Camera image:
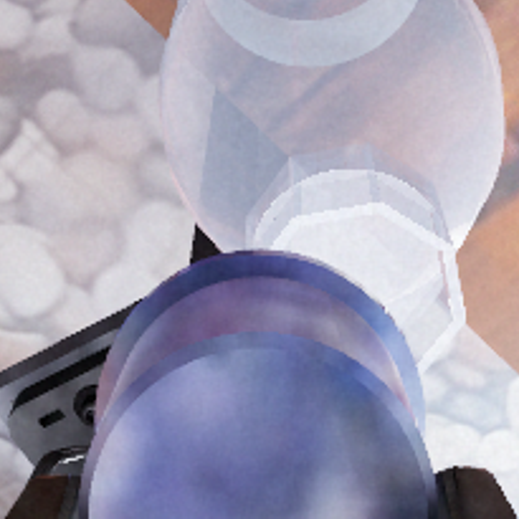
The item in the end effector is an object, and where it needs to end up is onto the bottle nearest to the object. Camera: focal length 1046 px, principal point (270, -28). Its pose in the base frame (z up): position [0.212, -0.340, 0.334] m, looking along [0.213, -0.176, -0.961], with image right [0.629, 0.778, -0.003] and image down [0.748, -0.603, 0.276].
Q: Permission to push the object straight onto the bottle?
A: Not yet. Tilt the object's back end 15° farther from the camera, pivoting on its leading end. Shift the object 11 mm right and 2 mm farther from the camera. Then guide it straight on.
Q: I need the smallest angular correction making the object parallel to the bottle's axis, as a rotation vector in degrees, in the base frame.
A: [10, 11, 0]
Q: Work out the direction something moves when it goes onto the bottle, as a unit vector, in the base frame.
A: [0.00, 0.00, -1.00]
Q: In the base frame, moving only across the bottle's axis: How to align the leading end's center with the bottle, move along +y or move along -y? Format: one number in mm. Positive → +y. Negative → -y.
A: 8
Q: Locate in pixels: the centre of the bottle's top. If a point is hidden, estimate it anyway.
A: (356, 302)
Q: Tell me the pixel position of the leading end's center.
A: (260, 410)
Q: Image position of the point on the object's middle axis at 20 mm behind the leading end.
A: (258, 516)
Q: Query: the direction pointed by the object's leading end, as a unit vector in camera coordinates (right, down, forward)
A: [0.00, -0.02, 1.00]
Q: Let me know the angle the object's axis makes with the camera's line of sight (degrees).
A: 24°
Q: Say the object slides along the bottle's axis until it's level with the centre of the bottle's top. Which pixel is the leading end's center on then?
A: (262, 289)
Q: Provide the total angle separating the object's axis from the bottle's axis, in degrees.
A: 15°
